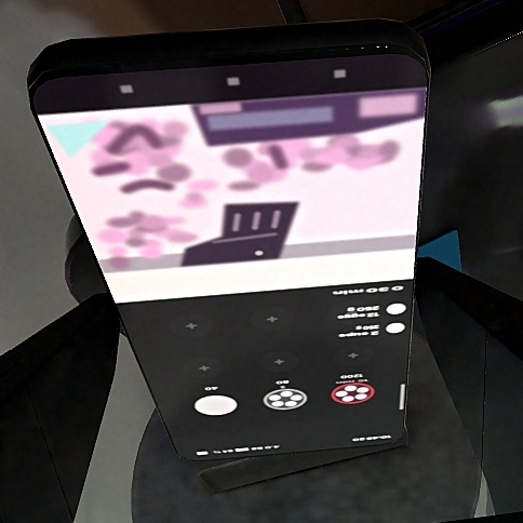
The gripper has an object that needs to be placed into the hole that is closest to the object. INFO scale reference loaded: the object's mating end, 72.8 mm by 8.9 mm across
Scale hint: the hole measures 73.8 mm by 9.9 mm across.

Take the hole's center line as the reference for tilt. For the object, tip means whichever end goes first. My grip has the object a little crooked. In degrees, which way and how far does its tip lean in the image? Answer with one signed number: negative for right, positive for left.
10°
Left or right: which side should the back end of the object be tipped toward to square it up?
Left
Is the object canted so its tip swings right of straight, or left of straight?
Left
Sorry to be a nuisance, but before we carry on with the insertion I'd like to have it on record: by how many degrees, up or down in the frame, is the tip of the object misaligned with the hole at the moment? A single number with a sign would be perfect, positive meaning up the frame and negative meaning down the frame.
-3°
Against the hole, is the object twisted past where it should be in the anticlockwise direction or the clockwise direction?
clockwise
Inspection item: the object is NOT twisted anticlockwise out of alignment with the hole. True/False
True
